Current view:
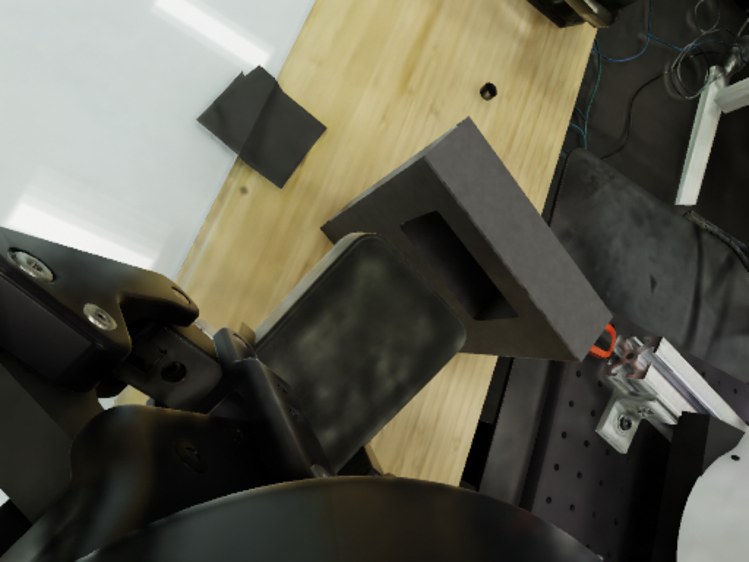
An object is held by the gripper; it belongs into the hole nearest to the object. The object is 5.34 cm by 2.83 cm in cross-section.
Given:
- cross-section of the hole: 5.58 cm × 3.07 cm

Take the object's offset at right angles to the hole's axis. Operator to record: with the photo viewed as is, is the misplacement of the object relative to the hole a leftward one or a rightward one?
Leftward
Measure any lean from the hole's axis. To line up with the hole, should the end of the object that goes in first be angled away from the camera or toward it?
away
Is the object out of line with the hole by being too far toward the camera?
Yes
